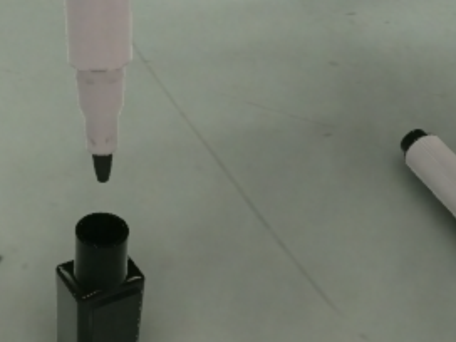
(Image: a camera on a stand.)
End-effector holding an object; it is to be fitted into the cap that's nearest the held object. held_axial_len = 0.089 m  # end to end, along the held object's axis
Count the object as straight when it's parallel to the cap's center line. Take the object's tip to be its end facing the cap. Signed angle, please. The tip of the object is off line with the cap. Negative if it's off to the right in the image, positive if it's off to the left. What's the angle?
-3.9°

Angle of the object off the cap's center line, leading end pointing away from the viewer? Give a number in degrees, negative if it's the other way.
-13.1

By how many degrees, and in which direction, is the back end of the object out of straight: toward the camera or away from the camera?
13.1°, away from the camera

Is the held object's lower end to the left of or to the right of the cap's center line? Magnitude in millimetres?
0 mm

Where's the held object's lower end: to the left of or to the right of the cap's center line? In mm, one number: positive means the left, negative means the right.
0

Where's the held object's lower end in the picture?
(103, 181)

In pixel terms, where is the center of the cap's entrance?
(102, 229)

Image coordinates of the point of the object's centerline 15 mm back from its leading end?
(100, 84)

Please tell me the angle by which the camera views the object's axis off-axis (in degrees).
65.6

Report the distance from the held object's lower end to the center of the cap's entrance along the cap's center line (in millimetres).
10

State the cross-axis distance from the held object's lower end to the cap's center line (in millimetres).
0
